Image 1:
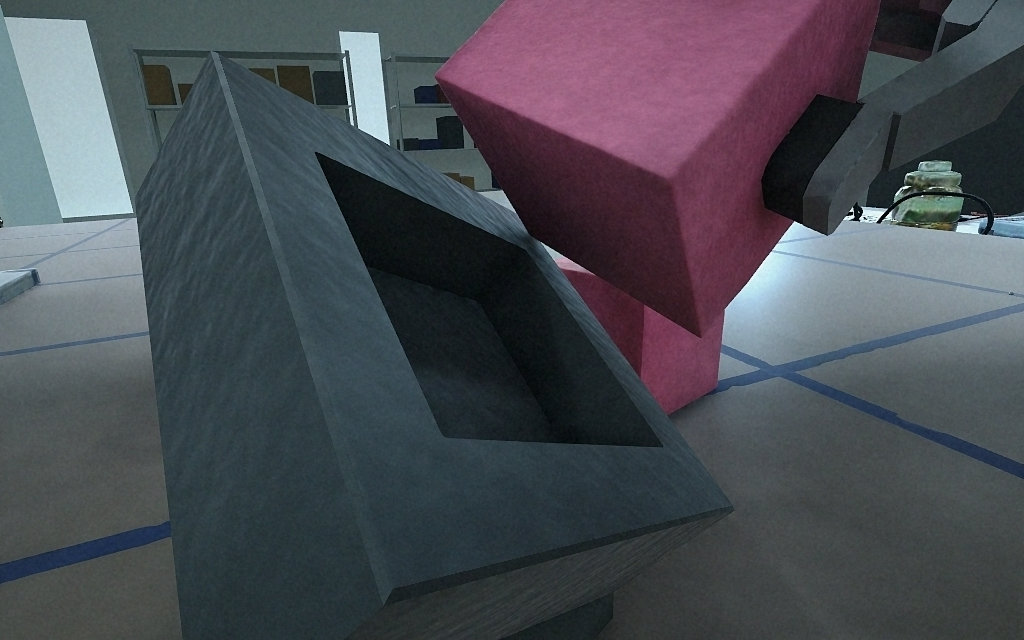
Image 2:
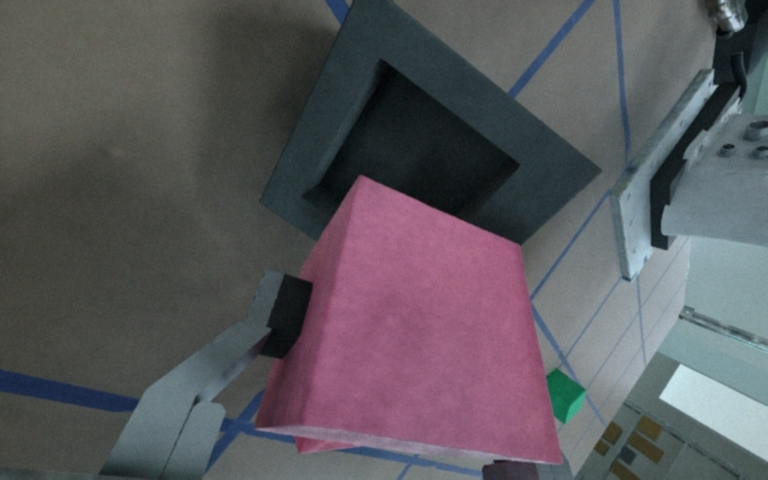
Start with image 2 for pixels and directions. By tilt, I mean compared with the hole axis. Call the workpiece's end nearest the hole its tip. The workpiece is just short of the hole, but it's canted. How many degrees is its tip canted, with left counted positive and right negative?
+13°

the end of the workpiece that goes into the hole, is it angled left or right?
left

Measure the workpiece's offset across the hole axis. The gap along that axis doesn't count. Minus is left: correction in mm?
-10.1 mm

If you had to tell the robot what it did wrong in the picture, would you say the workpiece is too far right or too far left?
I'd say it's too far right.

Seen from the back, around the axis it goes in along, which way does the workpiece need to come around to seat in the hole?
Clockwise

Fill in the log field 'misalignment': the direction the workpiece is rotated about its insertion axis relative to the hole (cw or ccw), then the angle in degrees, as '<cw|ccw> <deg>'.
ccw 3

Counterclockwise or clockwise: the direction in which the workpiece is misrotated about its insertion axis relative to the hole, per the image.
counterclockwise

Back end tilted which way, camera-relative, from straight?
Away from the camera.

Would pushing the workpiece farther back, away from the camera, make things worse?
Yes

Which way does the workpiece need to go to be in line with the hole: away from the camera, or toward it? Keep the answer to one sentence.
It needs to go toward the camera.
